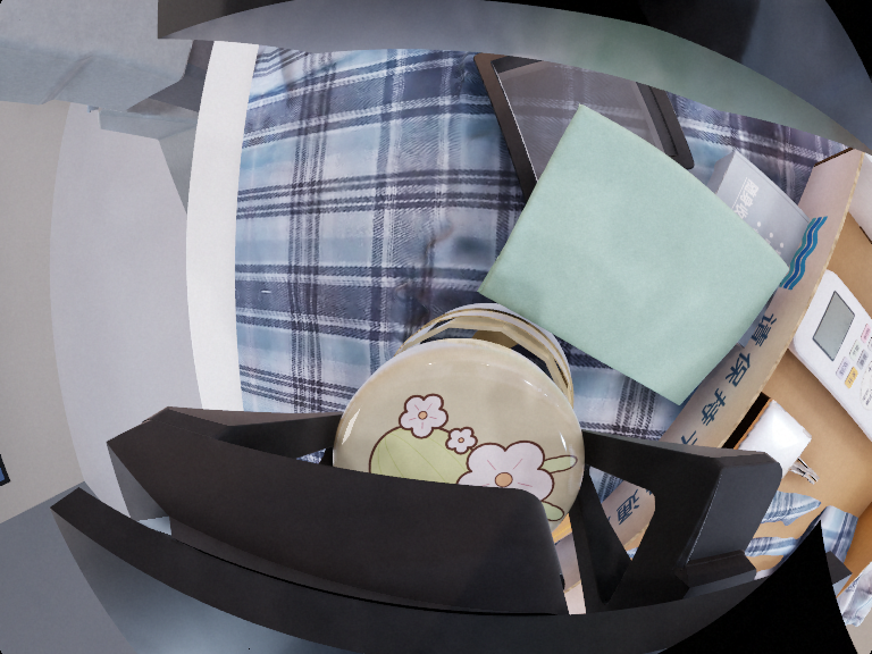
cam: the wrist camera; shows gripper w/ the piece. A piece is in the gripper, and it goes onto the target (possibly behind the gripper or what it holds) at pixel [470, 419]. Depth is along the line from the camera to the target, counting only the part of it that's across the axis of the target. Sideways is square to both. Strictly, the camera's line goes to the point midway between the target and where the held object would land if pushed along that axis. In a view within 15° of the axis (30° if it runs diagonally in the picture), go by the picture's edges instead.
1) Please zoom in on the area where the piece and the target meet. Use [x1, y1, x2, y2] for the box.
[310, 220, 730, 640]
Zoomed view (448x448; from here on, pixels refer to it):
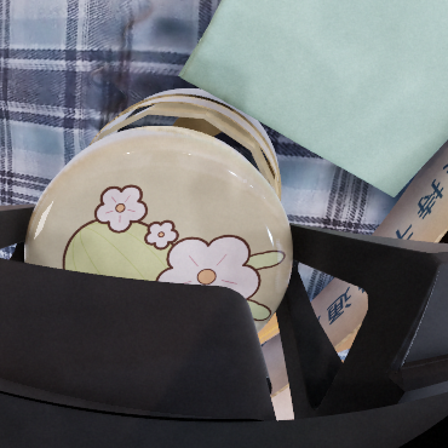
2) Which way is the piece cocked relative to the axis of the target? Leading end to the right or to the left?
Left
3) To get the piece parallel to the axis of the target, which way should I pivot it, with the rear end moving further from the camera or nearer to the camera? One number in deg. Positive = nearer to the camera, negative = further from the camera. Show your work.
Leading end at [158, 247]
20 mm back along its center line: [158, 280]
If it were straight, that would be at [140, 283]
The difference has a component of 8.8 px nearer to the camera
At about 3.05 px/mm, that's 8.8 / 3.05 = 2.9 mm
Its rear end leans asin(2.9 / 20) = 8° that way, so its leading end points further from the camera
Answer: -8
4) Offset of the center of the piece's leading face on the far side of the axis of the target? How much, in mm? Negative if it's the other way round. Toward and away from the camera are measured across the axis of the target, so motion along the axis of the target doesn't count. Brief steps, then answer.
Leading end at [158, 247], target at [170, 212]
Gap along the axis ≈ 13.0 mm
Pushed straight on, it lands at [167, 229]
Its miss has a component of 16.1 px further from the camera
Scale that way ≈ 2.68 px/mm
Offset = 16.1 / 2.68 = 6.0 mm
Answer: 6.0
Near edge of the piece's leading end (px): [209, 135]
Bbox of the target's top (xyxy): [75, 109, 276, 298]
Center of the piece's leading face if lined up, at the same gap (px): [161, 230]
